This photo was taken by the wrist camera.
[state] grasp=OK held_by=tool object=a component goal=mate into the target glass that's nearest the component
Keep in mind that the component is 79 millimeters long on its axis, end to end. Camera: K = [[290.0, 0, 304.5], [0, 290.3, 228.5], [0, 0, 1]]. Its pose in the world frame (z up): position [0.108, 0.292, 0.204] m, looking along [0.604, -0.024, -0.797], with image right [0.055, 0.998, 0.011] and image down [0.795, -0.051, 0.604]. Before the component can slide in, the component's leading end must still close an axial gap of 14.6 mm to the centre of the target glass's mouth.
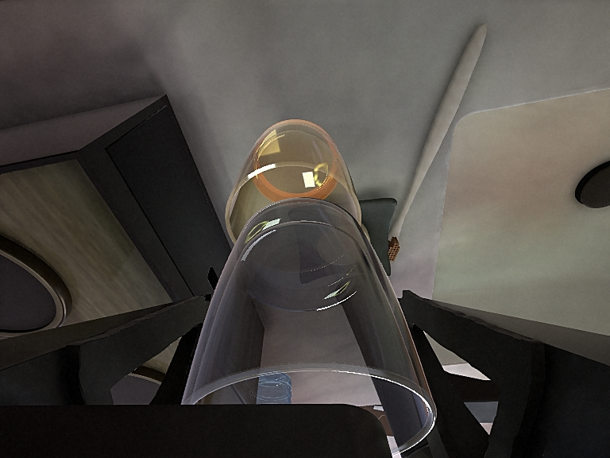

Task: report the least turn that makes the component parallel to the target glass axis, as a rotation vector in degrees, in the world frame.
[1, 1, 0]

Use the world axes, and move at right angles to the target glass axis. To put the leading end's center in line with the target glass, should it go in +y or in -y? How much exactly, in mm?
-y, 4 mm
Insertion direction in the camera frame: [-0.01, -0.60, 0.80]

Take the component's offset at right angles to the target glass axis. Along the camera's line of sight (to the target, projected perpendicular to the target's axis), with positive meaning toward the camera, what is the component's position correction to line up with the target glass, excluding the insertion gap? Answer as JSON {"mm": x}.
{"mm": 4}

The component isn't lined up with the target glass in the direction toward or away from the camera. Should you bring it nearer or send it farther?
Nearer

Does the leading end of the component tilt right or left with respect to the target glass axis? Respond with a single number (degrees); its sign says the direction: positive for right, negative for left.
-1

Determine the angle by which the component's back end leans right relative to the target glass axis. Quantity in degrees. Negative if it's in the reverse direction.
1

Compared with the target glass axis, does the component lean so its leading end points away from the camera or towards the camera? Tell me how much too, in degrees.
Away, 1 degree
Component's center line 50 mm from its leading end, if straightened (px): (302, 341)

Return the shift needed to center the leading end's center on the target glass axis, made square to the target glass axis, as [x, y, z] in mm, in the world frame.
[-4.6, -4.2, 0.0]

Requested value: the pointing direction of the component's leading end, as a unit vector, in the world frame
[0.02, -0.02, -1.00]

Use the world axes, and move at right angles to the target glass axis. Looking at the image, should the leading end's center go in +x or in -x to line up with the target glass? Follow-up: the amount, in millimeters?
-x, 5 mm
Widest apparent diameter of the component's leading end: 125 px
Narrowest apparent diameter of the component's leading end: 96 px
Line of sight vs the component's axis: 40 degrees
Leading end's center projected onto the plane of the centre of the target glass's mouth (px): (302, 231)
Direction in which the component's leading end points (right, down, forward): [-0.03, -0.59, 0.81]
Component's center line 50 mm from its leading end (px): (305, 340)
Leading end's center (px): (302, 249)
